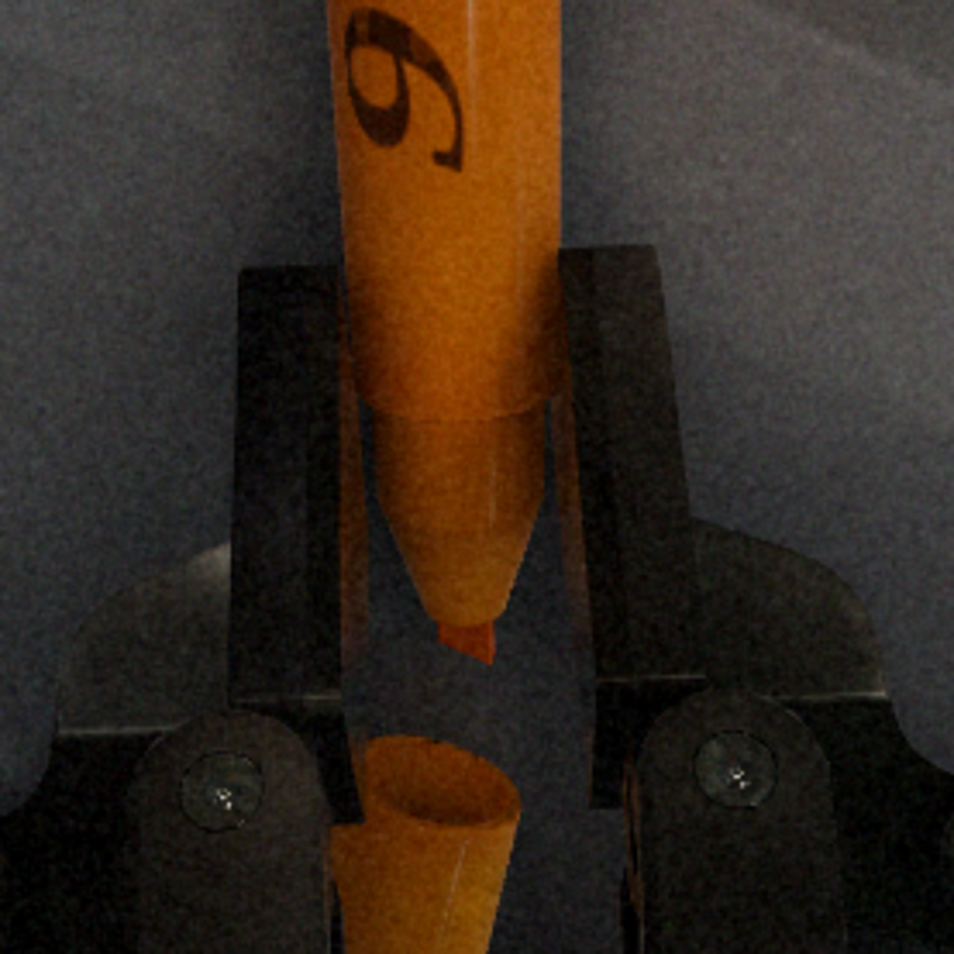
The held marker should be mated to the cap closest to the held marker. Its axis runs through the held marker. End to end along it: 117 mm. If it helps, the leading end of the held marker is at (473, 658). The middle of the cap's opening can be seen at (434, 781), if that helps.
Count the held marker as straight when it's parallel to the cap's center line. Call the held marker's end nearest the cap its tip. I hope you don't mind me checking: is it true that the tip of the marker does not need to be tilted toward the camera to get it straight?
No
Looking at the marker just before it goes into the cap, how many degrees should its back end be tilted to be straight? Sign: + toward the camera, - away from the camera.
-8°
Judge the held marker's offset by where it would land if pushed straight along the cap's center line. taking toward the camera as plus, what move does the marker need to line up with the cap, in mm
+2 mm
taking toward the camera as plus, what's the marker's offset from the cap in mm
-2 mm
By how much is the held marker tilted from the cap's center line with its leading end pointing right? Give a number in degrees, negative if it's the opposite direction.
15
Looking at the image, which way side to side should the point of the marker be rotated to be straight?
Left
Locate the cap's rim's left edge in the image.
(359, 760)
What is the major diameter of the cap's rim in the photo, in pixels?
155 px
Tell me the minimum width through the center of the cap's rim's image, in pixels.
76 px
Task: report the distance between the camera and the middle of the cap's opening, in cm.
16.7 cm
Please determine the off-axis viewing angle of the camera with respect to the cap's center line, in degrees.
61 deg
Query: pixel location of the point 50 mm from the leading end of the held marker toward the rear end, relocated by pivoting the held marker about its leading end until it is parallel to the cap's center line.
(630, 97)
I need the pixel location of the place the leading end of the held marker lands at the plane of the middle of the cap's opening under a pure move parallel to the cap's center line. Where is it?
(441, 773)
